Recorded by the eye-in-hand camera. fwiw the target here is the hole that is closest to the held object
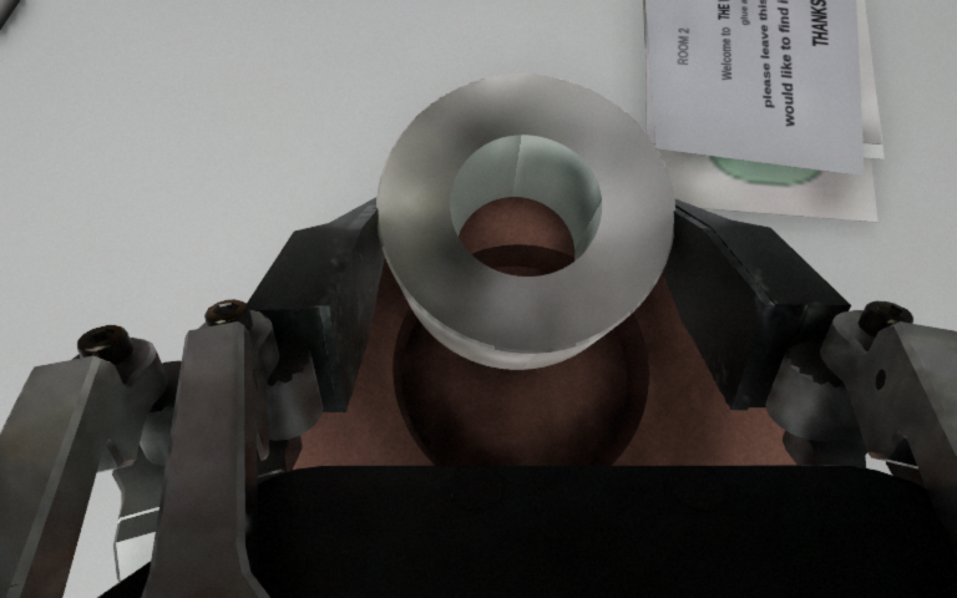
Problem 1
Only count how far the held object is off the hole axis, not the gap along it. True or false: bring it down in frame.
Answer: True
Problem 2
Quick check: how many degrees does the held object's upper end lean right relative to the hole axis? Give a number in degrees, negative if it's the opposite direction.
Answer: -1.2
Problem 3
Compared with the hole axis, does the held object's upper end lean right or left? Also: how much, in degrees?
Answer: left, 1.2°
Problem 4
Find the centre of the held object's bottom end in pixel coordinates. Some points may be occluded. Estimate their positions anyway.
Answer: (515, 252)
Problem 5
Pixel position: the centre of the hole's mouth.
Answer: (521, 365)
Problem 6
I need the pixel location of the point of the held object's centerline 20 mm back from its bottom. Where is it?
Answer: (520, 225)
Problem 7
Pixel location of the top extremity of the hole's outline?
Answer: (519, 244)
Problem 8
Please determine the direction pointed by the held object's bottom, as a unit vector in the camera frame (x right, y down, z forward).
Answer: [0.00, 0.23, 0.97]
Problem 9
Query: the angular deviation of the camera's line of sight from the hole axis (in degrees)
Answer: 9.0°
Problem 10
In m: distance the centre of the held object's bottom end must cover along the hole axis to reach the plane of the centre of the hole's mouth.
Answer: Hard to tell from nearly end-on: roughly 0.000 to 0.006 m. A side view would help.
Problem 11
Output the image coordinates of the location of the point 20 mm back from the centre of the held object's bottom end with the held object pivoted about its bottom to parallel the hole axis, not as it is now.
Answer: (522, 224)
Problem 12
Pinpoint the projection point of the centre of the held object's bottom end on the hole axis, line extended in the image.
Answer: (521, 365)
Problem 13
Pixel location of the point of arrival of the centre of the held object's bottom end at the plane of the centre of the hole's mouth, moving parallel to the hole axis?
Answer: (514, 253)
